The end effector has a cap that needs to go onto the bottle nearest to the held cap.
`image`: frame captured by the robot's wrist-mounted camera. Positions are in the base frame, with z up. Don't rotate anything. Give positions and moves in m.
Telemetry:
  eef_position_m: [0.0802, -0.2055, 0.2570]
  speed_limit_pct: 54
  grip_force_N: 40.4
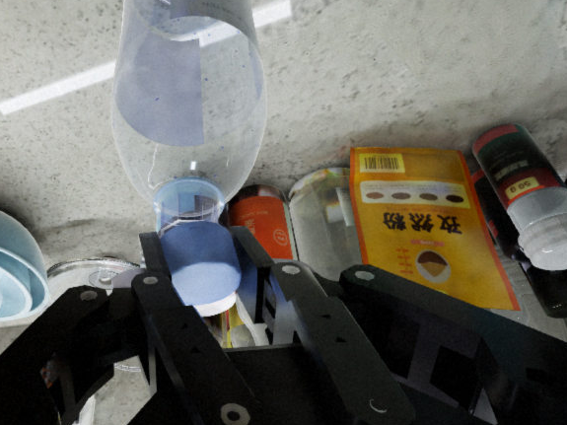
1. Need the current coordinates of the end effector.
[0.0802, -0.2055, 0.2570]

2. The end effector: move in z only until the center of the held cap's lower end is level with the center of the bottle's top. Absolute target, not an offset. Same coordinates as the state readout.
[0.0802, -0.2055, 0.2511]
